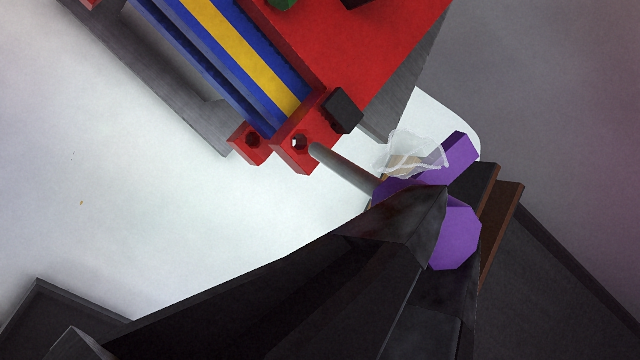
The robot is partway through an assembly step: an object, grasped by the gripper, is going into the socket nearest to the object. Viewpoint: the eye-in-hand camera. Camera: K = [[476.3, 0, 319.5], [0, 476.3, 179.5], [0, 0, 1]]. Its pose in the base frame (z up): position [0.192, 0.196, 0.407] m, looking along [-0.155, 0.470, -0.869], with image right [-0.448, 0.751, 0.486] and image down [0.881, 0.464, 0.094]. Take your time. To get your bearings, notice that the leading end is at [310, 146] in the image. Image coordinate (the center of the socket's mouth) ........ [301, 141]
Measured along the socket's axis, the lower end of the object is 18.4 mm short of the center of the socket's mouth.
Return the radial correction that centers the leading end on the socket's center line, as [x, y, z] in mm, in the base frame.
[-3.8, 3.8, 0.0]
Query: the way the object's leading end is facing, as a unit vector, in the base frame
[-0.23, 0.01, -0.97]
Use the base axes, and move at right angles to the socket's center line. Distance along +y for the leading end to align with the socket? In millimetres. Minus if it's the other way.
4
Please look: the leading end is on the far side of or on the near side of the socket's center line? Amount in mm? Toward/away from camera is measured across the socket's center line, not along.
near side, 5 mm
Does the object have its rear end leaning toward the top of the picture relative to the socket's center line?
no
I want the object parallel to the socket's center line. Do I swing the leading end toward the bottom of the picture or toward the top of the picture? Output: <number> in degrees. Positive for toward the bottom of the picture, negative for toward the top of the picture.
11
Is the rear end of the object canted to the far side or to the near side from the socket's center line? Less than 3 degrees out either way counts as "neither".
near side
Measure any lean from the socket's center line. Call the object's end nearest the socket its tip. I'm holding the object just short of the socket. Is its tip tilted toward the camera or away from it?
Away from the camera.
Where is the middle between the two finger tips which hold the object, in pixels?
[448, 203]
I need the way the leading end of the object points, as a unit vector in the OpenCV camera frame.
[-0.36, -0.29, 0.89]
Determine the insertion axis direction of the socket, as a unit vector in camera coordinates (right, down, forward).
[-0.49, -0.09, 0.87]
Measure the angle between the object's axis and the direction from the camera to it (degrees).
24 degrees
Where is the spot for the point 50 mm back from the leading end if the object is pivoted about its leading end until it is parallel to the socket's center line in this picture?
[384, 151]
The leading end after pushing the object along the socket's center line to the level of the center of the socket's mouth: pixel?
[291, 145]
